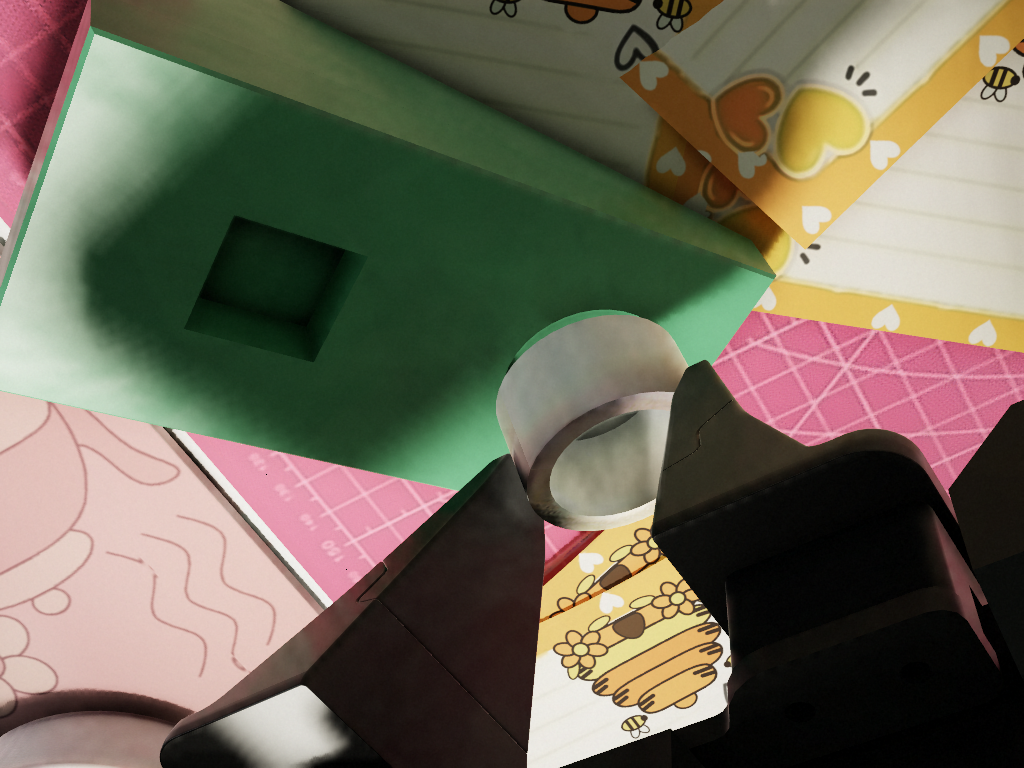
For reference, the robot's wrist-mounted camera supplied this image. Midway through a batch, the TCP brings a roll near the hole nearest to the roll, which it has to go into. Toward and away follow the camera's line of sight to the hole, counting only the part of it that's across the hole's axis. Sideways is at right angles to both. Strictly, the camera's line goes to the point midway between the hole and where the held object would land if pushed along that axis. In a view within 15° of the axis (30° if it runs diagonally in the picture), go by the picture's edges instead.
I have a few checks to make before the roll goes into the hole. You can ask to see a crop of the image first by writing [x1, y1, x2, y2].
[310, 0, 770, 460]
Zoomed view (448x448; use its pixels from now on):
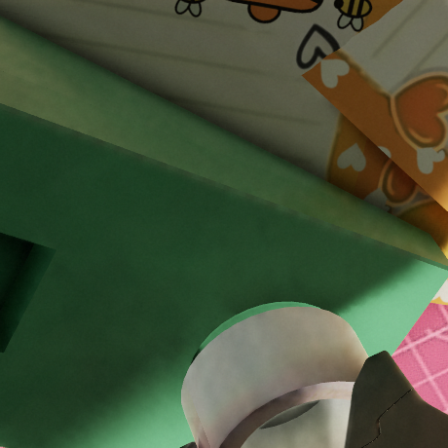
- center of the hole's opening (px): (269, 370)
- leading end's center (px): (271, 377)
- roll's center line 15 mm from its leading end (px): (299, 437)
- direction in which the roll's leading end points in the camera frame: [-0.28, -0.69, 0.66]
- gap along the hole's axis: 22.6 mm
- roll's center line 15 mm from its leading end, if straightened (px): (296, 431)
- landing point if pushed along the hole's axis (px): (238, 306)
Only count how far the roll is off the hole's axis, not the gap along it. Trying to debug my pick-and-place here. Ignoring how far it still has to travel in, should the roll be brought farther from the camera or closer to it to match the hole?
Farther
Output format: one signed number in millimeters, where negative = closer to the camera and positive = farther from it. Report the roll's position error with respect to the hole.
-19.3
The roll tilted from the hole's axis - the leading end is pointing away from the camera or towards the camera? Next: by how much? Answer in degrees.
towards, 7 degrees
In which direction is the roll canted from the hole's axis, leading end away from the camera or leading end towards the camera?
towards
